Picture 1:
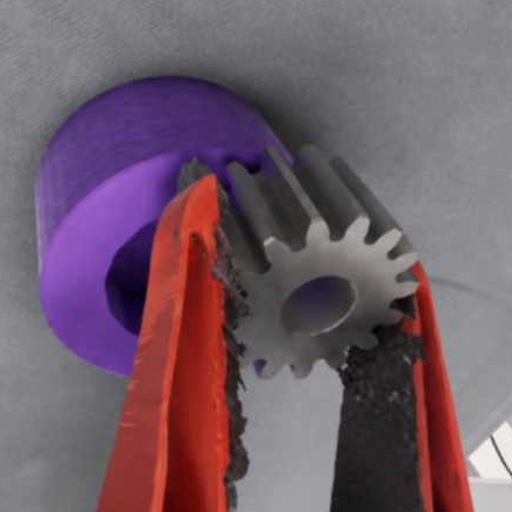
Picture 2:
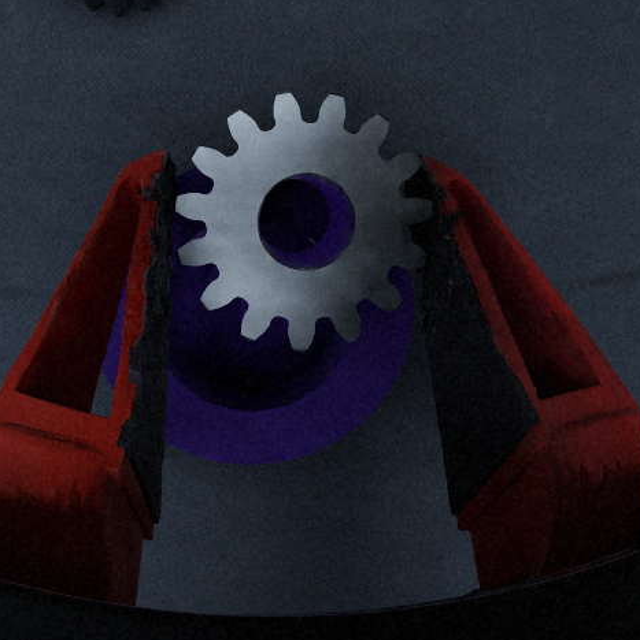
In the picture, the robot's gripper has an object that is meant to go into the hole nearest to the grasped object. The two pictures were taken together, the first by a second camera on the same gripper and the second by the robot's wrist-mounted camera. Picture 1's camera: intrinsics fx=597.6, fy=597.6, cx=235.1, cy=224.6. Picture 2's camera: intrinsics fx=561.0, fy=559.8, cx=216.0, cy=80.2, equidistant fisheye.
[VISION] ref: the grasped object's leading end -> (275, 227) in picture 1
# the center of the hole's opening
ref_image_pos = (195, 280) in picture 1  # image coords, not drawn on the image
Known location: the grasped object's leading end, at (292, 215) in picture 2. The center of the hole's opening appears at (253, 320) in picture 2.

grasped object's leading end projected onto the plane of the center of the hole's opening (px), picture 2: (289, 215)
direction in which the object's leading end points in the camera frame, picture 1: [-0.27, -0.59, 0.76]
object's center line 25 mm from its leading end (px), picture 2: (306, 221)
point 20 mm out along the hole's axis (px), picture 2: (256, 343)
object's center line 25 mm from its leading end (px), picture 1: (317, 304)
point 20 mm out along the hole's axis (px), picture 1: (217, 340)

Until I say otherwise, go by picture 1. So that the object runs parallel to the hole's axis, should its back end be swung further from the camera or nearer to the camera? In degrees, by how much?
0 deg

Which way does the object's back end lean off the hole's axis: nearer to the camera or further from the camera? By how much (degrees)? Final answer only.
0 deg
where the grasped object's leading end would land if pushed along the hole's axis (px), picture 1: (266, 211)

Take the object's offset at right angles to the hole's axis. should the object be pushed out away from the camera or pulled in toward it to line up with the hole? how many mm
pushed out away from the camera, 10.4 mm

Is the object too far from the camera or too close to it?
Too close to the camera, by 10.4 mm.

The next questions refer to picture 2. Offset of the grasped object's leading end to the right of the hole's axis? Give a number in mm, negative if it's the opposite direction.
+7.7

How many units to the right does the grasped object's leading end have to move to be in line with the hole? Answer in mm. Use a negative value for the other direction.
-7.7
